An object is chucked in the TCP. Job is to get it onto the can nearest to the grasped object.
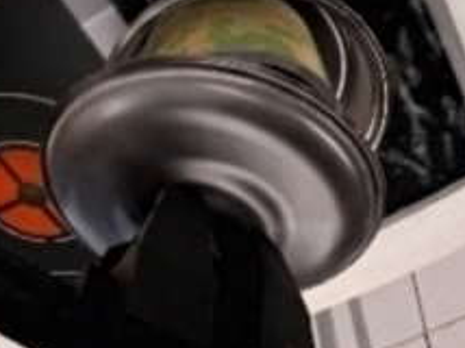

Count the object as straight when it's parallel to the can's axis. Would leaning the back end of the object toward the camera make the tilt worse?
No

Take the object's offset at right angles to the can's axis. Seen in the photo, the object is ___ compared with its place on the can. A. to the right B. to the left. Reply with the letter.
B

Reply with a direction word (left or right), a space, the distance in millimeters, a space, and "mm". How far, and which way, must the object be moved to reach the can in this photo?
right 8.2 mm

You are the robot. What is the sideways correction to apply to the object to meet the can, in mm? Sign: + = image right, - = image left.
+8.2 mm

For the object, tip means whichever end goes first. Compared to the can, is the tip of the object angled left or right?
Right.

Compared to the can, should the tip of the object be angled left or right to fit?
Left.

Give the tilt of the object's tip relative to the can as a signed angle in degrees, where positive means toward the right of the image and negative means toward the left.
+9°
